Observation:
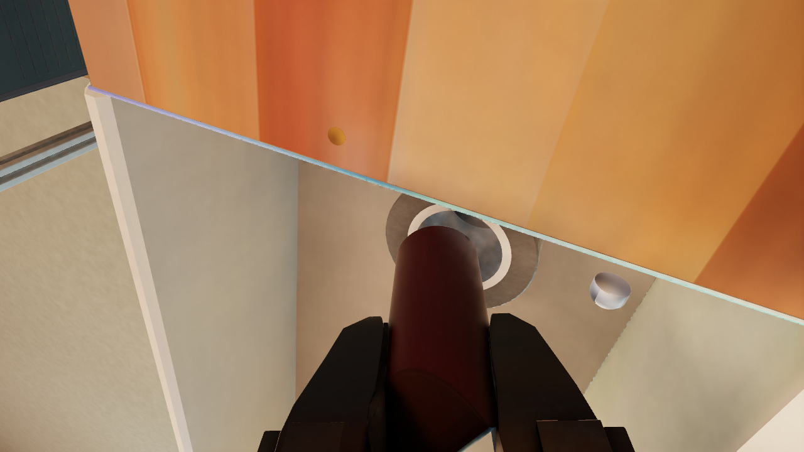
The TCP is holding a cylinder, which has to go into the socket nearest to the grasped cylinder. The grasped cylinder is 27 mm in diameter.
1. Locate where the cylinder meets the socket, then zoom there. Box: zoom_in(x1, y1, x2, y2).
zoom_in(200, 82, 570, 452)
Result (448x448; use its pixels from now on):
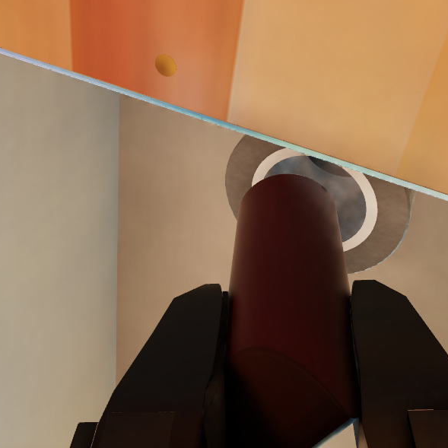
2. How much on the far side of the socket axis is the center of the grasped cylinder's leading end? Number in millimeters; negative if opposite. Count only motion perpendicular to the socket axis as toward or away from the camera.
2
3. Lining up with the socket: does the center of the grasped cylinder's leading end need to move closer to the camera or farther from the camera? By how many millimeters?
Closer, 2 mm
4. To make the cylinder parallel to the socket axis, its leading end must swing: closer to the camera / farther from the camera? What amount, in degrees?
Closer, 12°
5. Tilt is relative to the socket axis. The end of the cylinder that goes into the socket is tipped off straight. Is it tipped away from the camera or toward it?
away
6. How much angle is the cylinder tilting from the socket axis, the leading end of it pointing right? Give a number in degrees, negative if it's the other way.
-15
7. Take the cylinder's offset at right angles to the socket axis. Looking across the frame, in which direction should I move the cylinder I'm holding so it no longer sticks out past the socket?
To the right.
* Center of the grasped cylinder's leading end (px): [287, 216]
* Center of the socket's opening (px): [312, 202]
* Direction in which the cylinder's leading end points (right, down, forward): [0.05, -0.46, 0.89]
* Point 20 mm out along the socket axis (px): [291, 246]
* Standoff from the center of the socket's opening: 8 mm
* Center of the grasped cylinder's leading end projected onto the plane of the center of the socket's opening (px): [295, 200]
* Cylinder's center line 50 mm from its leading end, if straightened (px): [214, 354]
